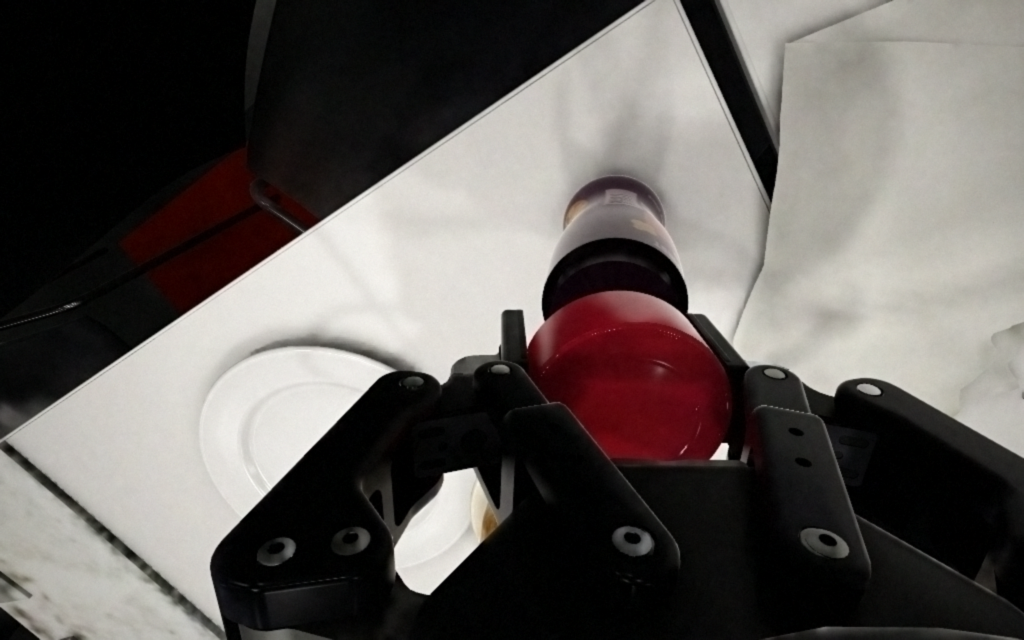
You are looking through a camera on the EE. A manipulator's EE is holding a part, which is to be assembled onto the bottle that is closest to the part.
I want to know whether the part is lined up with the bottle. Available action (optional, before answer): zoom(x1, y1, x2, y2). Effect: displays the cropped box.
zoom(500, 190, 780, 470)
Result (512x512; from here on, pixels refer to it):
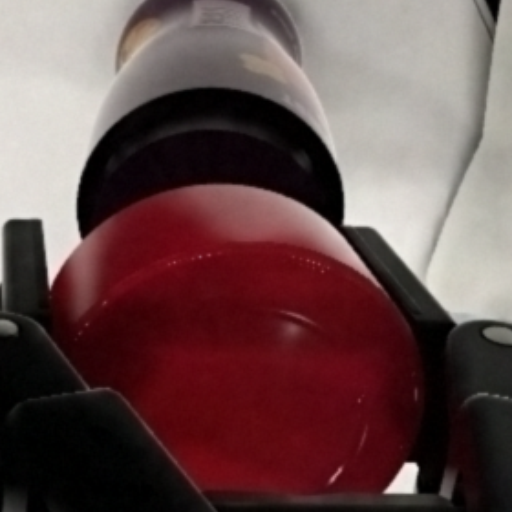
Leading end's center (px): x=205, y=339
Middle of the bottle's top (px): x=207, y=241
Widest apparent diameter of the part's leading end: 337 px
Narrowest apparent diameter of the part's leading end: 289 px
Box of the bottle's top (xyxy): [89, 129, 331, 342]
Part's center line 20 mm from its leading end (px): x=231, y=413
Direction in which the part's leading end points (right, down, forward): [-0.01, -0.40, 0.92]
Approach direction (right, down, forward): [0.16, -0.45, 0.88]
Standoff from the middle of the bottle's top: 32 mm
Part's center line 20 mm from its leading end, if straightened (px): x=204, y=420
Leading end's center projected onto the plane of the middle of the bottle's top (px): x=205, y=241
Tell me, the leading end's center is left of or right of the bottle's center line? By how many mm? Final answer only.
0 mm
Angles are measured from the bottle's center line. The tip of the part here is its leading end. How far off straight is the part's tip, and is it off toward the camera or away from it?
3°, away from the camera
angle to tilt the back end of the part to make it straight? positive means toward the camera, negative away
-3°
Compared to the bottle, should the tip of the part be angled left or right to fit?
Right.
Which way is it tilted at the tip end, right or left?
left
